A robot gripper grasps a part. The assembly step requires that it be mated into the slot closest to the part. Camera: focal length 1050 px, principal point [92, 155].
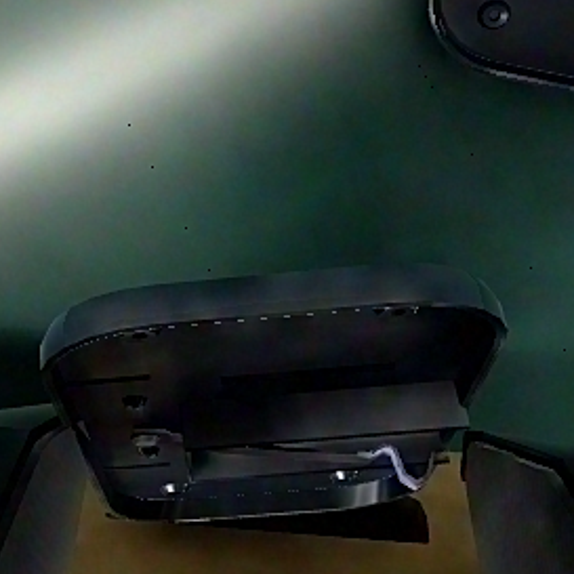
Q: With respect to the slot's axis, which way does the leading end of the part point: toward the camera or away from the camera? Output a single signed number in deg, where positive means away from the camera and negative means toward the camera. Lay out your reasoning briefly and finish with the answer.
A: Leading end at [260, 501]
50 mm back along its center line: [264, 374]
If it were straight, that would be at [259, 262]
The difference has a component of 101.4 px toward the camera
At about 8.09 px/mm, that's 101.4 / 8.09 = 12.5 mm
Its rear end leans asin(12.5 / 50) = 14° that way, so its leading end points away from the camera
Final answer: 14
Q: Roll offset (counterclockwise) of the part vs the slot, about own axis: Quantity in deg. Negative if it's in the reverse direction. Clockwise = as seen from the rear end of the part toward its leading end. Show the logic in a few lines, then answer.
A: Across its leading end, its midline runs from [151, 509] to [370, 492]
Matched to the slot, that would run from [151, 492] to [372, 510]
So it's rolled about 9° counterclockwise
Final answer: 9
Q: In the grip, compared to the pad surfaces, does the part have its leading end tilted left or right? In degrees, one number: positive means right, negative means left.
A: 1
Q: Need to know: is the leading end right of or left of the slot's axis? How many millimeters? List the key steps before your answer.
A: Leading end at [260, 501], slot at [263, 507]
Gap along the axis ≈ 1.2 mm
Pushed straight in, it lands at [260, 505]
Its miss has a component of 3.5 px left
Scale that way ≈ 7.43 px/mm
Offset = 3.5 / 7.43 = 0.5 mm
Final answer: 0.5 mm left
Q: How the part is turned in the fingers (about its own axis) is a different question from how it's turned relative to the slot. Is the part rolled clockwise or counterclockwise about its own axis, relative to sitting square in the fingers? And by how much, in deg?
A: 8° counterclockwise
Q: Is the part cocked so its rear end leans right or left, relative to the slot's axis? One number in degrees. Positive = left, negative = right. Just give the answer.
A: -1
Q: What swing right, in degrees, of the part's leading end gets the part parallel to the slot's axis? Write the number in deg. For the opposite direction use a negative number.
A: 1
